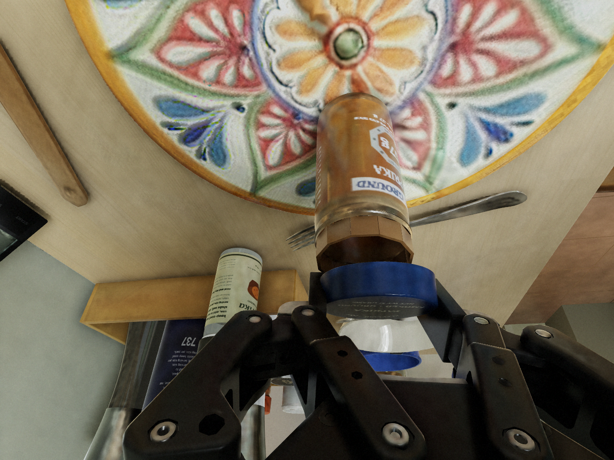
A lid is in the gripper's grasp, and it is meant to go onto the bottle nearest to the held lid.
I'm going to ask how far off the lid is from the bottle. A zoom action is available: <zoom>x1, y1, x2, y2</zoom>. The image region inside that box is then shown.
<zoom>240, 180, 470, 410</zoom>
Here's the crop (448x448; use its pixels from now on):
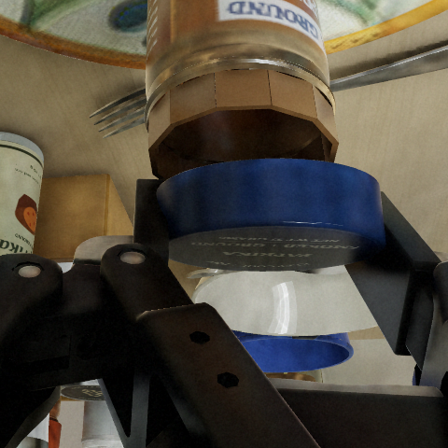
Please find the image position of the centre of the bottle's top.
x=241, y=160
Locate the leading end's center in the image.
x=264, y=194
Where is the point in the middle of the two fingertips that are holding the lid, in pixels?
x=252, y=215
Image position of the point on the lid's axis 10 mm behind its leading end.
x=267, y=236
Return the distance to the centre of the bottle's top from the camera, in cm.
16.1 cm
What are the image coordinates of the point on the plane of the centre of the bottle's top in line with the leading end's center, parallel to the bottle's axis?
x=262, y=167
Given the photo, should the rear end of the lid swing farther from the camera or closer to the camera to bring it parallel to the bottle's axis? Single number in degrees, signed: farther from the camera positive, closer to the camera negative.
-11
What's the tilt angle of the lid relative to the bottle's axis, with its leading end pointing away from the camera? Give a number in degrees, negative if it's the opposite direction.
-11
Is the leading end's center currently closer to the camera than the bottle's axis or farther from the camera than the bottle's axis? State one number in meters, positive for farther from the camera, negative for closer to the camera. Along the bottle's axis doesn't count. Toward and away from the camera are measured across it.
0.0038
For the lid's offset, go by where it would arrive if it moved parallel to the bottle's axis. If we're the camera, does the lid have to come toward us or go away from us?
toward us
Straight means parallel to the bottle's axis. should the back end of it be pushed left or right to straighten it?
right
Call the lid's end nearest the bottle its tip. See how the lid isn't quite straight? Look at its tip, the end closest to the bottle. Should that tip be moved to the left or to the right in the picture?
Left
